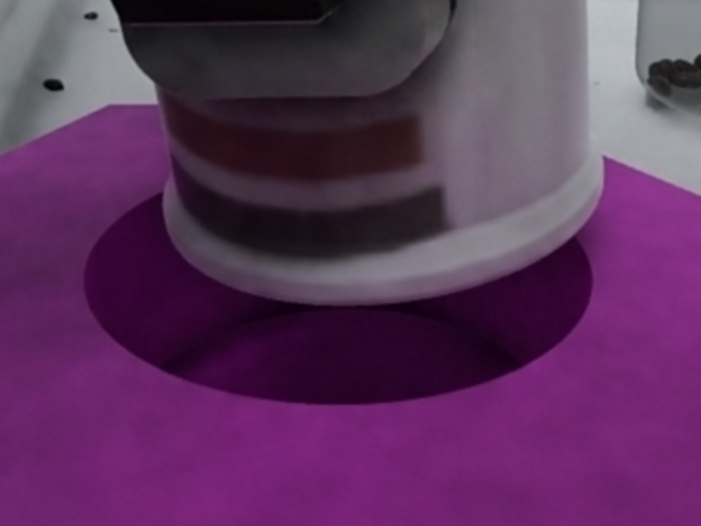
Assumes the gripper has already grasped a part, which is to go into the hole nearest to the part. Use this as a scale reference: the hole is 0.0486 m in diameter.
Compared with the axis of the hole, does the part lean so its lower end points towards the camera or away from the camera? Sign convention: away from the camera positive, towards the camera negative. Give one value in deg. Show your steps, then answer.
If it were straight, the part would be seen about 65° from end-on
It's seen about 63° from end-on
Its back end leans 65 - 63 = 2° towards the camera, so its lower end points away from the camera
Answer: 2
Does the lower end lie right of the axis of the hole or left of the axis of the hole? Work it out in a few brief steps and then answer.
Lower end at (394, 187), hole at (355, 252)
Gap along the axis ≈ 5.3 mm
Pushed straight in, it lands at (391, 232)
Its miss has a component of 34.2 px right
Scale that way ≈ 9.81 px/mm
Offset = 34.2 / 9.81 = 3.5 mm
Answer: right
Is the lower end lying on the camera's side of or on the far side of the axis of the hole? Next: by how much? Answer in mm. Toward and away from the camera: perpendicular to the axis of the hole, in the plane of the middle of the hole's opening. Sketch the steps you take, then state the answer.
Lower end at (394, 187), hole at (355, 252)
Gap along the axis ≈ 5.3 mm
Pushed straight in, it lands at (391, 232)
Its miss has a component of 20.7 px away from the camera
Scale that way ≈ 4.55 px/mm
Offset = 20.7 / 4.55 = 4.5 mm
Answer: 4.5 mm to the far side
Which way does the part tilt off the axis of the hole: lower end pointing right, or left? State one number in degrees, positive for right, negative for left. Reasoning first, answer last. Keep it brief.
Lower end at (394, 187)
10 mm back along its center line: (384, 99)
If it were straight, that would be at (399, 97)
The difference has a component of 15.0 px left
At about 10.14 px/mm, that's 15.0 / 10.14 = 1.5 mm
Its back end leans asin(1.5 / 10) = 9° that way, so its lower end points right
Answer: 9
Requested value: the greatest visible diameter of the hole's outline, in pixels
508
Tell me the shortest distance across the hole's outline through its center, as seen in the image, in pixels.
246
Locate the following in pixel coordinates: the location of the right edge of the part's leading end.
(599, 170)
